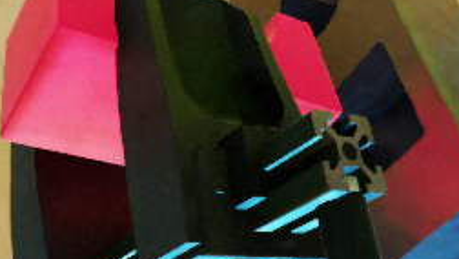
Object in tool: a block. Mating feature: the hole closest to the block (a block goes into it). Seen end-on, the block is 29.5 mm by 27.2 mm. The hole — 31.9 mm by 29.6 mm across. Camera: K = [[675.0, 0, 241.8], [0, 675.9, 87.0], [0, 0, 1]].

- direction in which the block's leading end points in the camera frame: [0.83, 0.25, 0.50]
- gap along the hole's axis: 21.0 mm

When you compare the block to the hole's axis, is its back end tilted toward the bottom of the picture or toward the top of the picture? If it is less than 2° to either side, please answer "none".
none
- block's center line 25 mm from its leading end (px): (190, 80)
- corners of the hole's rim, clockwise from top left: (380, 38), (426, 133), (337, 215), (306, 121)
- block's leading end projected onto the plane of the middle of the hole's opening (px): (359, 128)
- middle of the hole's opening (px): (359, 126)
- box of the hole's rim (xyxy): [306, 38, 426, 215]
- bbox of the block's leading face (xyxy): [242, 23, 345, 196]
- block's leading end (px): (287, 109)

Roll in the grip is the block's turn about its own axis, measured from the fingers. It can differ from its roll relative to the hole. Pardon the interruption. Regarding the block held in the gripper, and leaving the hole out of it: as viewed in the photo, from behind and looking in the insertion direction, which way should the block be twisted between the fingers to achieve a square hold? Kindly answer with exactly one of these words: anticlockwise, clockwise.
clockwise

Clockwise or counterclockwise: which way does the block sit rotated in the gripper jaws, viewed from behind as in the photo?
Counterclockwise
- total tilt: 2°
